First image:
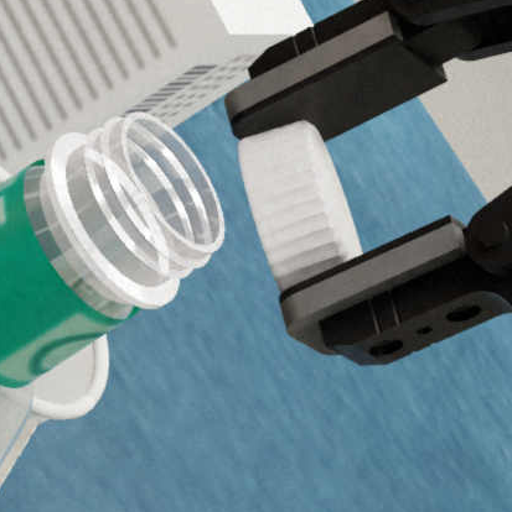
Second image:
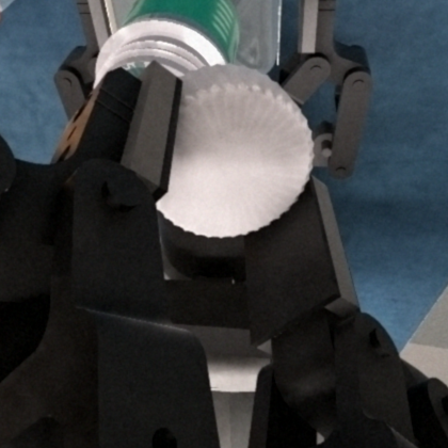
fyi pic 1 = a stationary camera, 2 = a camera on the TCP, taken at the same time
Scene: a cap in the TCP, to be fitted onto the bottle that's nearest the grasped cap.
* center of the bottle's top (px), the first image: (173, 181)
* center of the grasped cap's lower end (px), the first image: (270, 233)
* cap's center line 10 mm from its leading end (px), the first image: (320, 216)
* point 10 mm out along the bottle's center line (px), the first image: (215, 155)
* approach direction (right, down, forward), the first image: [-0.78, 0.49, 0.39]
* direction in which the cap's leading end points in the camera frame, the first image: [-0.94, 0.31, 0.12]
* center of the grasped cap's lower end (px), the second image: (220, 141)
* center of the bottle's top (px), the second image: (152, 116)
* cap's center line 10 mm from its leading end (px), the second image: (228, 160)
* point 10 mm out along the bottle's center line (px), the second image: (143, 140)
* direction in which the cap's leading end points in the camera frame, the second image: [-0.16, -0.48, 0.86]
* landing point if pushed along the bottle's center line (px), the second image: (224, 118)
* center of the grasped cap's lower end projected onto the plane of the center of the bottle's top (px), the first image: (231, 257)
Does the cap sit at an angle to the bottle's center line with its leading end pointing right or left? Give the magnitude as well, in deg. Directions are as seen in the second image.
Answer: left, 12°
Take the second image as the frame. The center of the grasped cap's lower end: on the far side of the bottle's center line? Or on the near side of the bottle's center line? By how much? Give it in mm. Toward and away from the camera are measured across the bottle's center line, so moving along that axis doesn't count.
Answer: near side, 5.6 mm
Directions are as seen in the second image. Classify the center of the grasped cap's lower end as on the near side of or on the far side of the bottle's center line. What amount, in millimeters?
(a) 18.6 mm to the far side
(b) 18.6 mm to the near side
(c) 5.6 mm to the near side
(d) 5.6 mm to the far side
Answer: c
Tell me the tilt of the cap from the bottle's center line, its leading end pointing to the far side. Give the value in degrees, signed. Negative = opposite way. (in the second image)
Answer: +17
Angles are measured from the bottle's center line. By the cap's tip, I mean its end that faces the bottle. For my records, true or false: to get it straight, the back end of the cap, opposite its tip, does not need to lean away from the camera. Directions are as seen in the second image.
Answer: False
